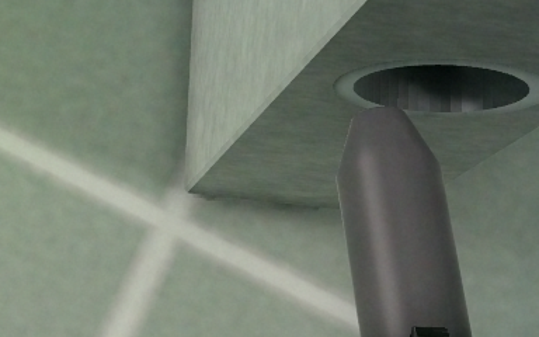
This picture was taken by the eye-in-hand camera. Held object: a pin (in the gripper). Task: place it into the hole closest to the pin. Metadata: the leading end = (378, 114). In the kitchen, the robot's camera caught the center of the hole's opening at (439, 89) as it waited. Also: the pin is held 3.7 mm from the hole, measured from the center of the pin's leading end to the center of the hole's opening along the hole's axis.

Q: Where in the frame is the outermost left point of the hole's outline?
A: (352, 88)
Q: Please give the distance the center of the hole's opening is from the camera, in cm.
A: 14.6 cm
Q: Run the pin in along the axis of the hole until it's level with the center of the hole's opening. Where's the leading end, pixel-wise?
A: (378, 70)
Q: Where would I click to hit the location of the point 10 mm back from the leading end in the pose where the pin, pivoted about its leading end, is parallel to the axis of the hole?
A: (376, 236)
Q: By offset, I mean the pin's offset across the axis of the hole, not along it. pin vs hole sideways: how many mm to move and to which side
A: 4.8 mm, right
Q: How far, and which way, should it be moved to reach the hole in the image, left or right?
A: 4.8 mm right
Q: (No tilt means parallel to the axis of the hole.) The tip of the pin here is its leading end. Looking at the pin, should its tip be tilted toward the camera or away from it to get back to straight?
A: toward
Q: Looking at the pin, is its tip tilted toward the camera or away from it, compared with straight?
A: away
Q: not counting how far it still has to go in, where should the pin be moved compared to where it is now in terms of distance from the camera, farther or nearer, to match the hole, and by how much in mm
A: farther, 5.0 mm
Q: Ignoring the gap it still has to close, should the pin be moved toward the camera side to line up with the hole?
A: No
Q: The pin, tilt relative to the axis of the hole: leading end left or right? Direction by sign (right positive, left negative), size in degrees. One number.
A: -9
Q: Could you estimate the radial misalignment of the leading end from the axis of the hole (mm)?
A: 6.9
